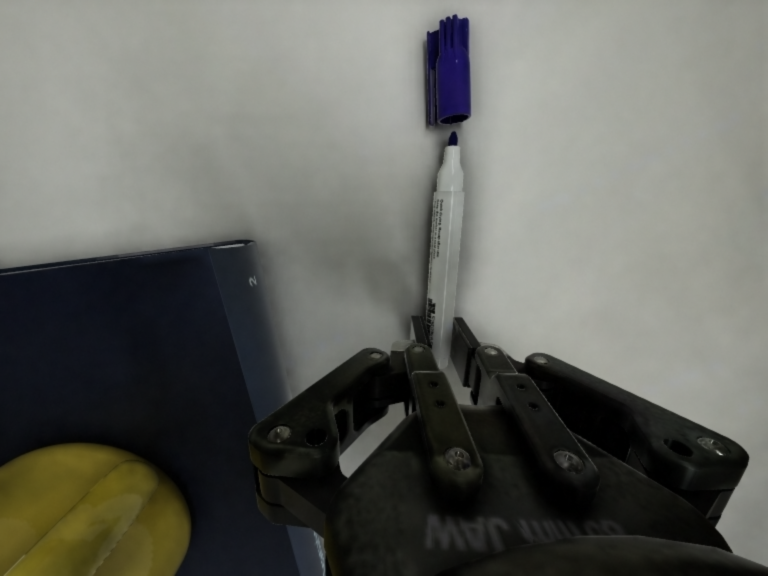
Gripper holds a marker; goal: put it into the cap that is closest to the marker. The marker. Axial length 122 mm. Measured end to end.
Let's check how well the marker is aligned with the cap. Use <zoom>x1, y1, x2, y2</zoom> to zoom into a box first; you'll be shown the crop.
<zoom>410, 110, 510, 210</zoom>
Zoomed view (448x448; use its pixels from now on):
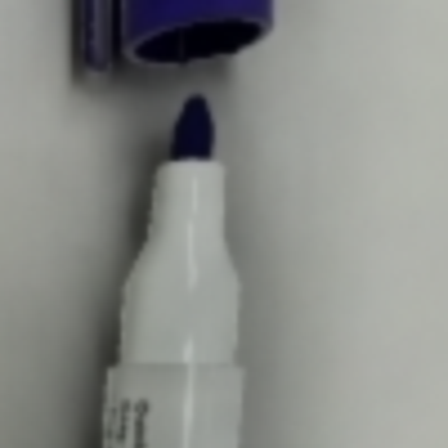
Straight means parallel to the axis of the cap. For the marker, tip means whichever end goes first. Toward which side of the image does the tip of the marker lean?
Right
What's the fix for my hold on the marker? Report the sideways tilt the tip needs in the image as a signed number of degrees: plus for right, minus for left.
-6°
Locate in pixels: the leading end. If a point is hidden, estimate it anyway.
x=196, y=94
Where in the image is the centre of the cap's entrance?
x=197, y=41
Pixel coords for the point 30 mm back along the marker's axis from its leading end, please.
x=174, y=384
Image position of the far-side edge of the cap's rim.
x=198, y=59
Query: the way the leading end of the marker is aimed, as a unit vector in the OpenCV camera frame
[0.03, -0.98, -0.20]
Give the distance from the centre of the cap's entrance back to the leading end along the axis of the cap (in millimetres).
5.0 mm
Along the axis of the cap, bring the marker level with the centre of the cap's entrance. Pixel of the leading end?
x=195, y=42
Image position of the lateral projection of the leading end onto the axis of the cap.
x=199, y=93
